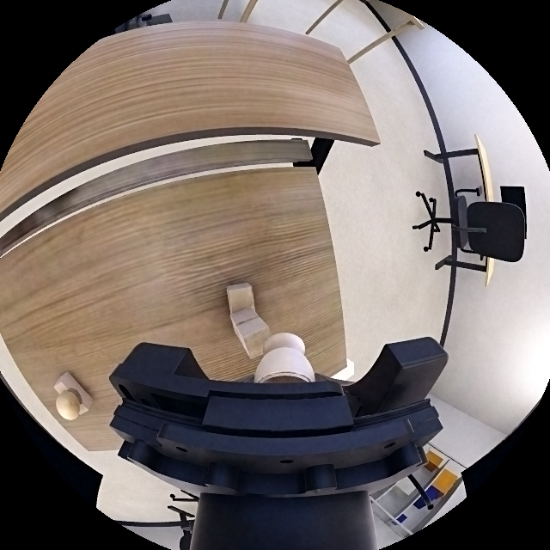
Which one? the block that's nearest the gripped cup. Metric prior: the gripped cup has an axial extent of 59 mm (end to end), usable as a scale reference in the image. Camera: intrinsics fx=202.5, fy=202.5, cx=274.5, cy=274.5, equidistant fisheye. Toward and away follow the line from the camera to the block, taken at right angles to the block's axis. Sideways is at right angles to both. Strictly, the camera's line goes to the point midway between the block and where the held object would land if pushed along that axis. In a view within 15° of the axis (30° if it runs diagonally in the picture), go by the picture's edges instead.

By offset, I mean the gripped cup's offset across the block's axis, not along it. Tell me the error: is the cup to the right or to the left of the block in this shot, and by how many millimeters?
To the right, 14 millimeters
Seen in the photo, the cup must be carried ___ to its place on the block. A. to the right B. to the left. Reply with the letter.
B
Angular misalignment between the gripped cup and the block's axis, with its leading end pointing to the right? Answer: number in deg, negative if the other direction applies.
24
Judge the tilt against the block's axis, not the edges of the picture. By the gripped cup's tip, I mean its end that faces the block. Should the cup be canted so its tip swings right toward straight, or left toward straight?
Left
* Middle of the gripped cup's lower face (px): (283, 349)
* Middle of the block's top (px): (259, 343)
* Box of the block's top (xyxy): [242, 326, 275, 360]
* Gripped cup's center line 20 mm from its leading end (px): (284, 362)
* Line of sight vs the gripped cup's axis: 36°
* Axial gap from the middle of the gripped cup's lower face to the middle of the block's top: 21 mm
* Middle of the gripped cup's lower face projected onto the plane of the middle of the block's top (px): (275, 340)
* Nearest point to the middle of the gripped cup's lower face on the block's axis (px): (267, 353)
